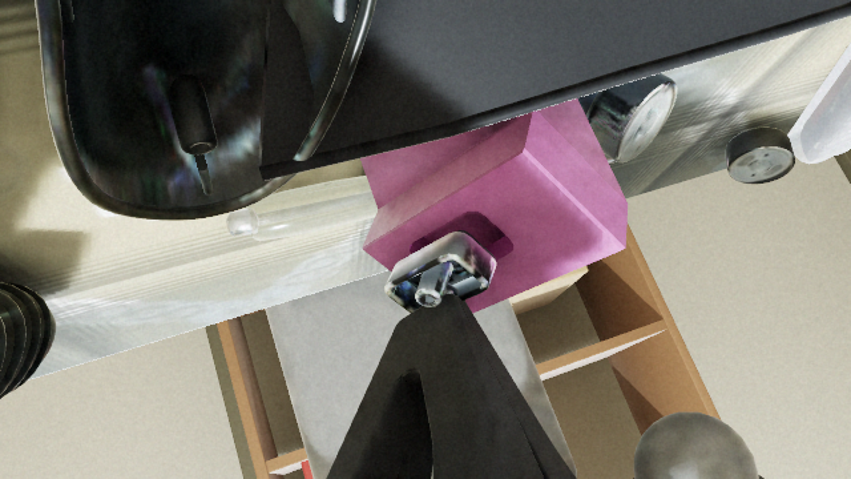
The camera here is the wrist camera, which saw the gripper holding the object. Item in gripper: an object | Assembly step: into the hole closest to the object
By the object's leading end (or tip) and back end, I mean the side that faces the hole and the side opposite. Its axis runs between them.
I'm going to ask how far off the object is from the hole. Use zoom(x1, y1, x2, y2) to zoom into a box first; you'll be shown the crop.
zoom(380, 130, 580, 330)
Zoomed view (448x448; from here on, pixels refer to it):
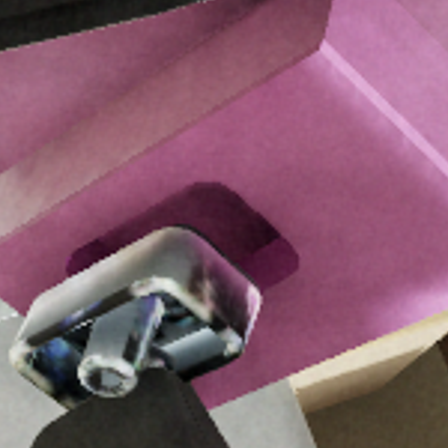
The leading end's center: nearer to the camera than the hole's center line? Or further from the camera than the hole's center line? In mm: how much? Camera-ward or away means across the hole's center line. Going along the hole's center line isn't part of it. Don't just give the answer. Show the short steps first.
Leading end at (144, 294), hole at (180, 265)
Gap along the axis ≈ 6.3 mm
Pushed straight in, it lands at (160, 239)
Its miss has a component of 19.4 px nearer to the camera
Scale that way ≈ 7.82 px/mm
Offset = 19.4 / 7.82 = 2.5 mm
So: Nearer, 2.5 mm
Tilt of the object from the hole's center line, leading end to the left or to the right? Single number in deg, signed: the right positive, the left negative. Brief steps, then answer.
Leading end at (144, 294)
10 mm back along its center line: (117, 391)
If it were straight, that would be at (114, 390)
The difference has a component of 3.1 px to the right
At about 13.01 px/mm, that's 3.1 / 13.01 = 0.2 mm
Its back end leans asin(0.2 / 10) = 1° that way, so its leading end points to the left
So: -1
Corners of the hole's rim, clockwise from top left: (51, 264), (212, 171), (318, 266), (152, 346)
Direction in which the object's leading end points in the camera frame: [0.22, -0.73, 0.65]
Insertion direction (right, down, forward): [0.24, -0.71, 0.66]
